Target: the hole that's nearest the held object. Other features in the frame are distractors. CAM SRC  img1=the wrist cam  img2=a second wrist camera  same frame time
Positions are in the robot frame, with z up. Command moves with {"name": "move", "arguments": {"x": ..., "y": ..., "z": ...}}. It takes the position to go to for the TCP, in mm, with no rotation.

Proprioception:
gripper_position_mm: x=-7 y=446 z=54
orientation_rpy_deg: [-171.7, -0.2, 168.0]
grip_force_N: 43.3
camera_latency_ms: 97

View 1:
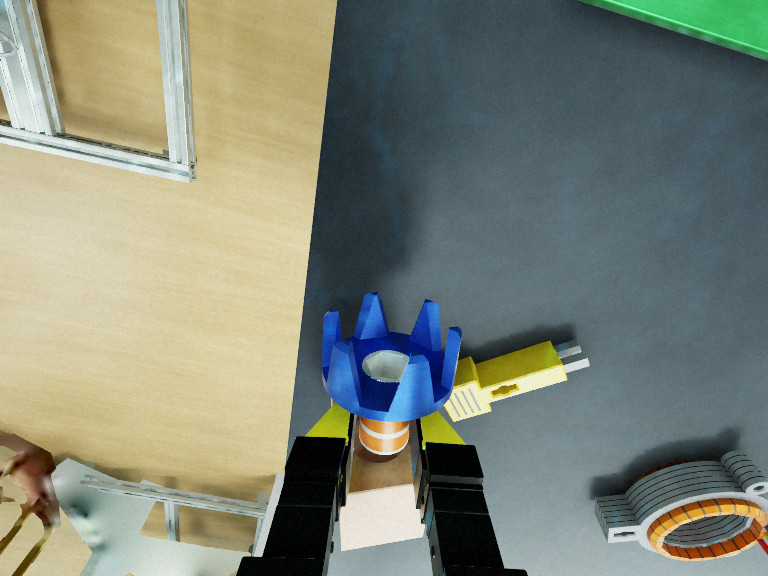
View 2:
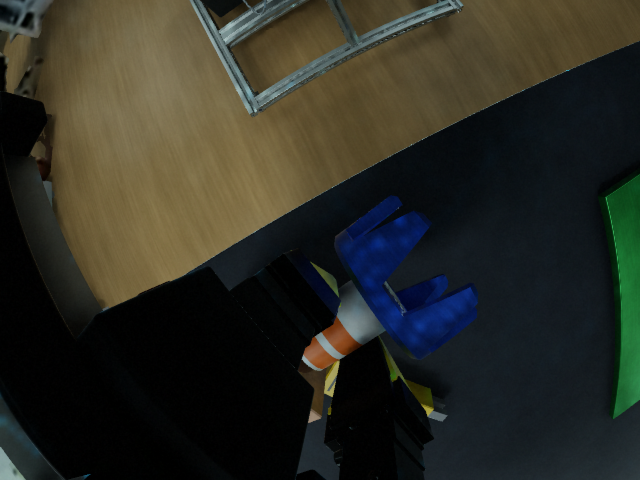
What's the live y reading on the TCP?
446
